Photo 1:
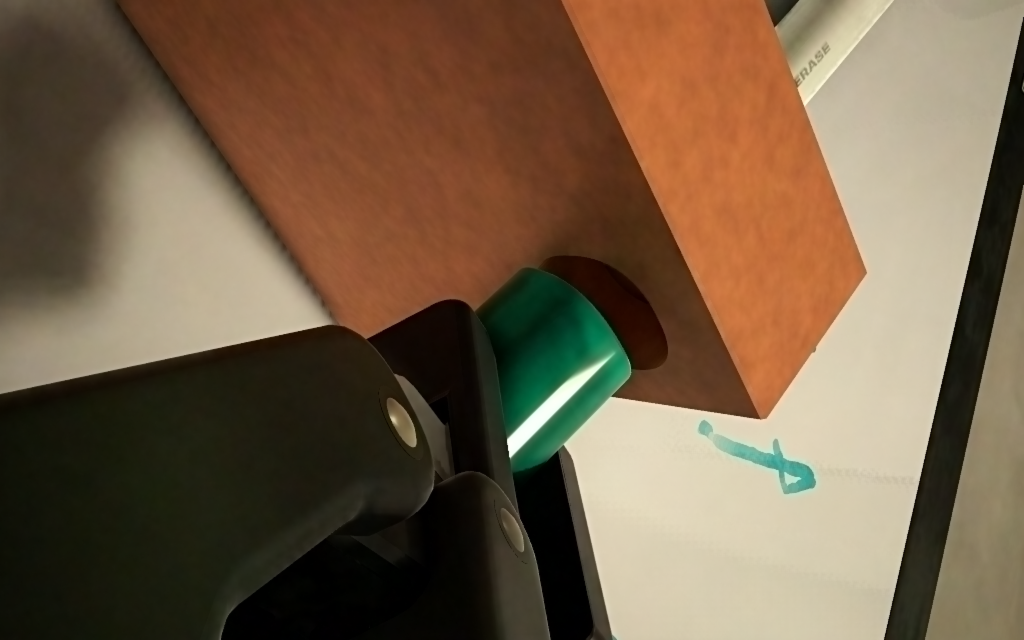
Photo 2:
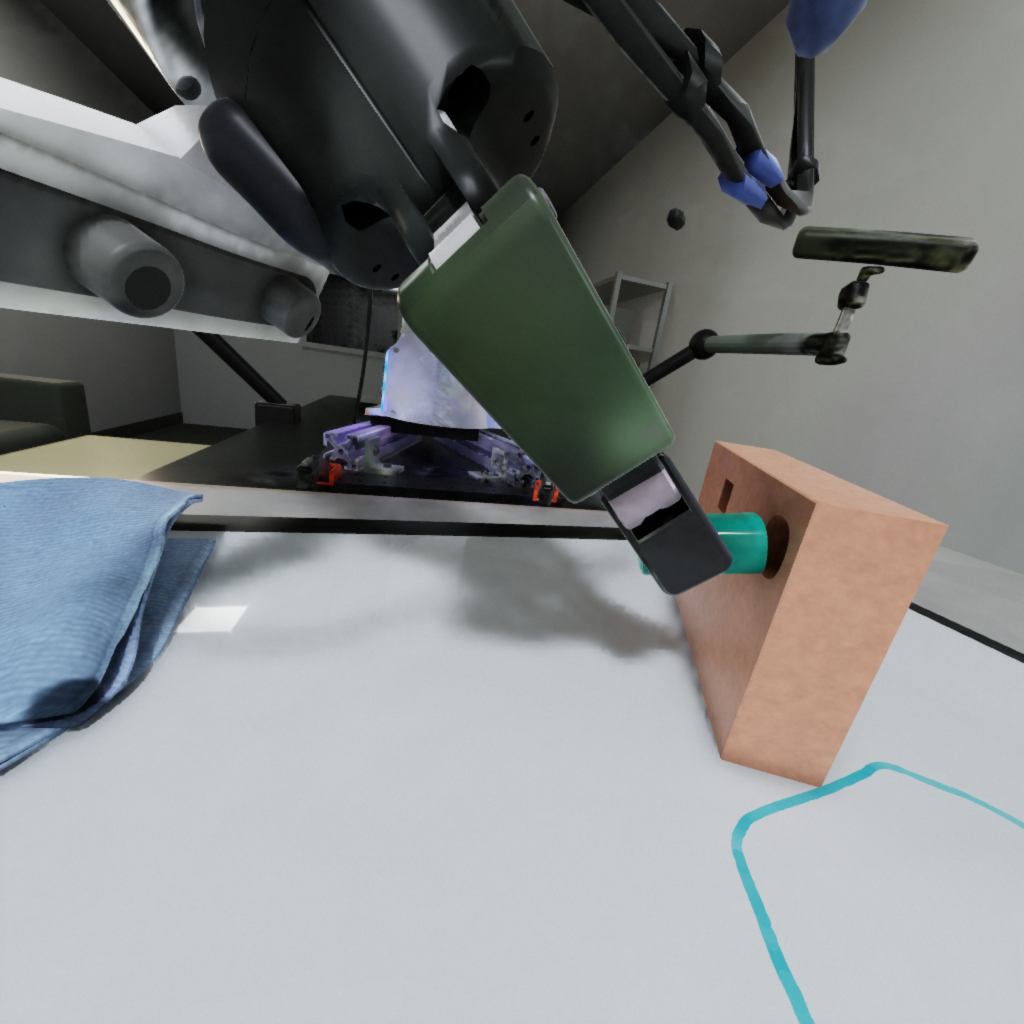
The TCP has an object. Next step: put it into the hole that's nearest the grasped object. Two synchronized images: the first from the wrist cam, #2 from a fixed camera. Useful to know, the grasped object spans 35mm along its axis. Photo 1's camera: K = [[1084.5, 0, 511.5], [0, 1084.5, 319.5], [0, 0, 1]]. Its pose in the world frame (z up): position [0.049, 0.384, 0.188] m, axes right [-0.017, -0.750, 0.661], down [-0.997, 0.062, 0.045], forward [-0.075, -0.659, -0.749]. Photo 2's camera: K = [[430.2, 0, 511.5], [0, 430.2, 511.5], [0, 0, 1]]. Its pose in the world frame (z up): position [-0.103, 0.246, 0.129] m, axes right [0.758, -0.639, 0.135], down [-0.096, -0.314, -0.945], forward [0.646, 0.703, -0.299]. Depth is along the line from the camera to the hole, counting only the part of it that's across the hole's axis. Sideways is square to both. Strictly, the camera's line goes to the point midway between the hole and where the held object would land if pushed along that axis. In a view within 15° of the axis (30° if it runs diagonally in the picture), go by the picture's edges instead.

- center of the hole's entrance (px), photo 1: (600, 314)
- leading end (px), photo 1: (575, 322)
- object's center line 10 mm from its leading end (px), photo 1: (520, 375)
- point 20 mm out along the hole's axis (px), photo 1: (508, 421)
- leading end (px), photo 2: (756, 542)
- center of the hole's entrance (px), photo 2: (772, 546)
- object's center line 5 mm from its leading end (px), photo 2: (738, 543)
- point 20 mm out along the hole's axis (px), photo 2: (703, 533)
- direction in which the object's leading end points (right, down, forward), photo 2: [0.98, -0.04, -0.19]
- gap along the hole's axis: 3.9 mm
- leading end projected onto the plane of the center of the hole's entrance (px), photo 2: (769, 545)
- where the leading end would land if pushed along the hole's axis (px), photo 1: (592, 302)
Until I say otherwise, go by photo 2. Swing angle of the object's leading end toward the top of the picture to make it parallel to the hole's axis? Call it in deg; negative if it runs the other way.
-13
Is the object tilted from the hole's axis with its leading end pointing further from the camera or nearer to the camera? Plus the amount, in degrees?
nearer, 1°
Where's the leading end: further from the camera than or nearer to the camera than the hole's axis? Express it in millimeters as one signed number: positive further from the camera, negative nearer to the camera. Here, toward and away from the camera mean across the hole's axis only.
1.9
